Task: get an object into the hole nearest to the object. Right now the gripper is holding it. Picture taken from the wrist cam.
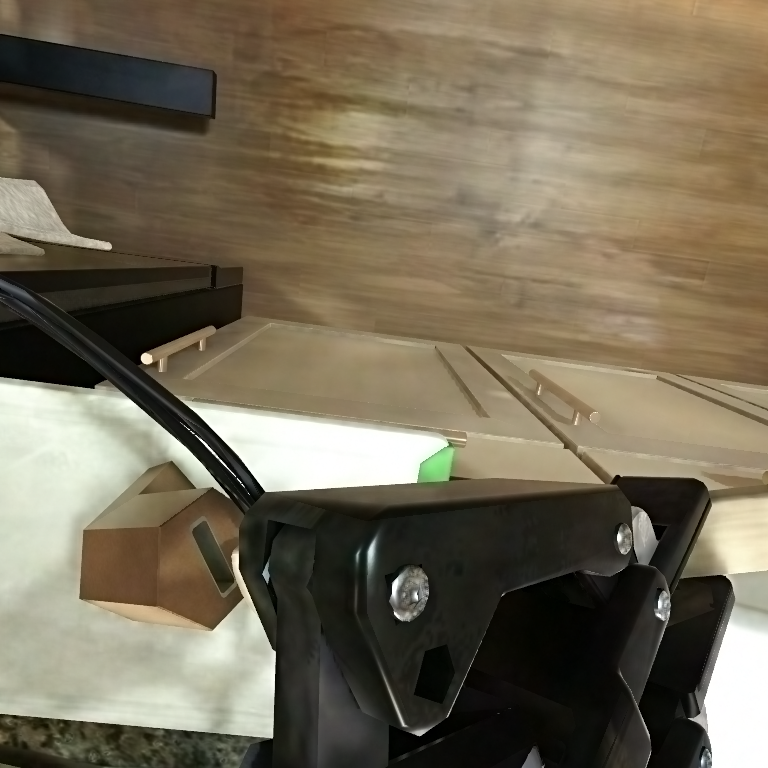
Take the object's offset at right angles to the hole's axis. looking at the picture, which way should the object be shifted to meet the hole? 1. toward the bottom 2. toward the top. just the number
2
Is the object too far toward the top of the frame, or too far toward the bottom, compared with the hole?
Too far toward the bottom
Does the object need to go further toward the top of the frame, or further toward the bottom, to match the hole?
Further toward the top
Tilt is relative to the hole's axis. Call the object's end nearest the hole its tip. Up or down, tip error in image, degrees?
Down 6°
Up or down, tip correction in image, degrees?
Up 6°
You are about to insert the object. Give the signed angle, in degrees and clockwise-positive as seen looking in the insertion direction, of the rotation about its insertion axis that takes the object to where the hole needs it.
-4°
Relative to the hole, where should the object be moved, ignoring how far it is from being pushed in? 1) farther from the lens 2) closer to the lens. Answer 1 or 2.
2
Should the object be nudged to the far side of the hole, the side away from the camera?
No
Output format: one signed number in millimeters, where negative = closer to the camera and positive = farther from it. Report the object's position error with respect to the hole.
4.1
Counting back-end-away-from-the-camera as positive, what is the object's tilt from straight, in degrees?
8 degrees
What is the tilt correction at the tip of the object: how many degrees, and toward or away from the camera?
8° away from the camera
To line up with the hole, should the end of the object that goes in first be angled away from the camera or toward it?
away
